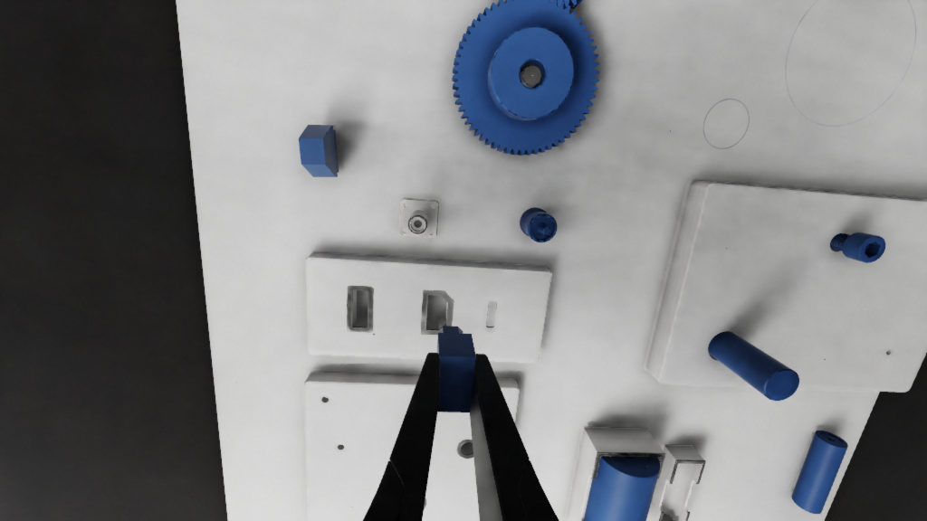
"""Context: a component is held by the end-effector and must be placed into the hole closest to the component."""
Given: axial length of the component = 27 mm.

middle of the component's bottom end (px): [451, 345]
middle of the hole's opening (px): [437, 313]
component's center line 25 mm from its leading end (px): [455, 382]
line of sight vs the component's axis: 29°
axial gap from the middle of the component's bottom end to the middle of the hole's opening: 38.7 mm
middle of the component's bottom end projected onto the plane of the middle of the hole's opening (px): [448, 307]
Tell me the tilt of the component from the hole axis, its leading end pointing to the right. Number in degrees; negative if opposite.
0
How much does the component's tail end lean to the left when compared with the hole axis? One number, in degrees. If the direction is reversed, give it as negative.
0
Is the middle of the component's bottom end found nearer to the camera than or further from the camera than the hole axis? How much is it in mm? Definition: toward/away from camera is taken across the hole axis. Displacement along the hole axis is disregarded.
nearer, 2.8 mm
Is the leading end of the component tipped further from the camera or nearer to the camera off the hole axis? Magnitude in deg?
0°
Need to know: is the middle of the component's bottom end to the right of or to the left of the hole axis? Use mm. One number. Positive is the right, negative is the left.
5.5
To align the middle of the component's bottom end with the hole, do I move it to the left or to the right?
left
